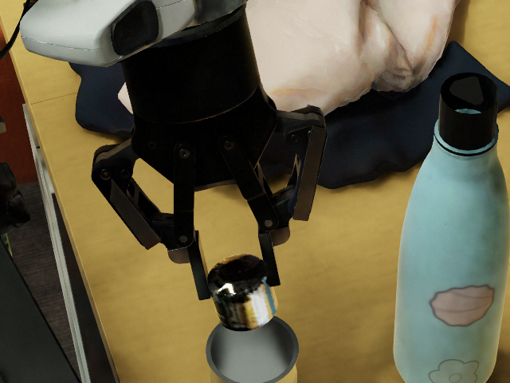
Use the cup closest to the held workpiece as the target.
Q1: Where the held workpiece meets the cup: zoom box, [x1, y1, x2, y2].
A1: [130, 183, 330, 383]
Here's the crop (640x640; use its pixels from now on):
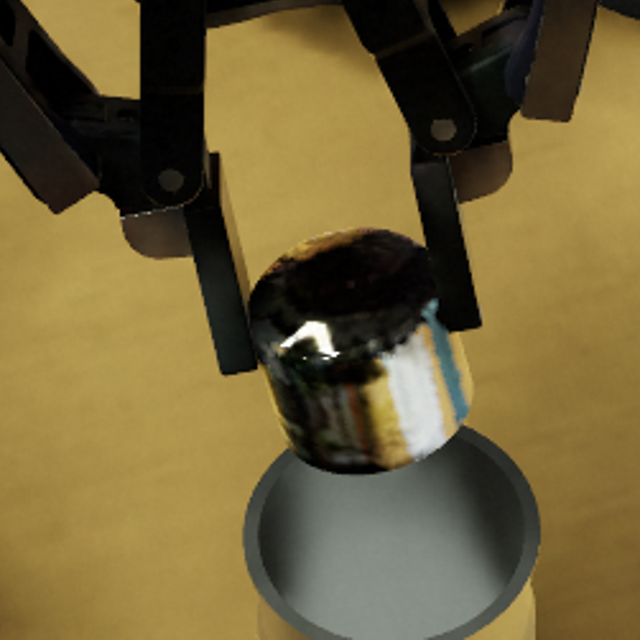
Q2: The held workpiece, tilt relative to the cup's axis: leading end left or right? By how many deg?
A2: 10° right
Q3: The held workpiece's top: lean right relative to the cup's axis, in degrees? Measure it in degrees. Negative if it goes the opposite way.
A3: -10
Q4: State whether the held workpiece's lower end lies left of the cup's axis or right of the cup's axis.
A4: left
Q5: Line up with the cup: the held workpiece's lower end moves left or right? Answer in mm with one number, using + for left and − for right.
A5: -1
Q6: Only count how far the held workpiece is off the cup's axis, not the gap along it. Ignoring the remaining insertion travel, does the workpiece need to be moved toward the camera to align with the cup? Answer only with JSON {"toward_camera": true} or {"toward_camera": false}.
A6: {"toward_camera": true}
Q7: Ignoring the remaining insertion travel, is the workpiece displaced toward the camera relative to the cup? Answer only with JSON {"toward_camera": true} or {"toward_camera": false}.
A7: {"toward_camera": false}
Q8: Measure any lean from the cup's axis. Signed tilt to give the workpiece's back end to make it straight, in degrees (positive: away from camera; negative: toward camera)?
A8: -12°
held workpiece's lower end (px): (377, 407)
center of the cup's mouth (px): (391, 534)
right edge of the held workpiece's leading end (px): (473, 388)
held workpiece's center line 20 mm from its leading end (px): (353, 330)
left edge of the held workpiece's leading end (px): (281, 426)
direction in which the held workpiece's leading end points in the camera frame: [0.22, 0.77, 0.60]
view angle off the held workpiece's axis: 49°
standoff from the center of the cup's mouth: 33 mm
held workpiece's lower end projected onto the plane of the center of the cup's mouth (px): (383, 507)
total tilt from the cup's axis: 16°
